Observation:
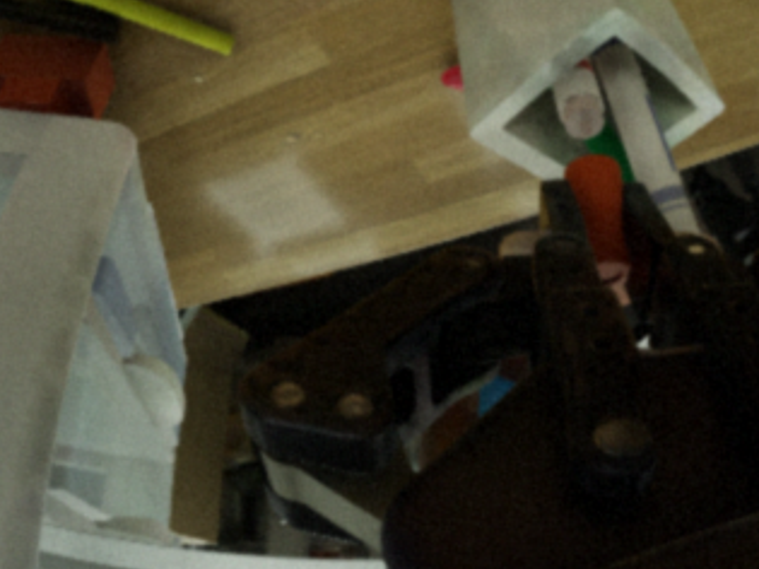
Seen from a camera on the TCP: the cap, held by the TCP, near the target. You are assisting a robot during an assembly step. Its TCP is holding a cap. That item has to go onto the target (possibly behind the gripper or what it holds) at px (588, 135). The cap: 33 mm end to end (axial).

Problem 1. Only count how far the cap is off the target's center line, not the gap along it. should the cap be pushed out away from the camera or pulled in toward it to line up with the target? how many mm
pushed out away from the camera, 2.8 mm
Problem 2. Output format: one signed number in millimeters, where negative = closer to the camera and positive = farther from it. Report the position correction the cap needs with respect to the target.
2.8
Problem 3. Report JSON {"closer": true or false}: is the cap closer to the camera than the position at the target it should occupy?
{"closer": true}
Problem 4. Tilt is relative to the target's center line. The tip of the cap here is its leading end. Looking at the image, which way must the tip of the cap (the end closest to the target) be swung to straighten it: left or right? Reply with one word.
left
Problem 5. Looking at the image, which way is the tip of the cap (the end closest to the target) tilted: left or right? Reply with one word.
right
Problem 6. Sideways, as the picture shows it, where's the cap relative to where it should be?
Too far left
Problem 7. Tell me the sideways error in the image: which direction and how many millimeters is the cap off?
Left, 1.8 mm
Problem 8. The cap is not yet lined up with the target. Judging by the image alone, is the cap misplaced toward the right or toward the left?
Toward the left
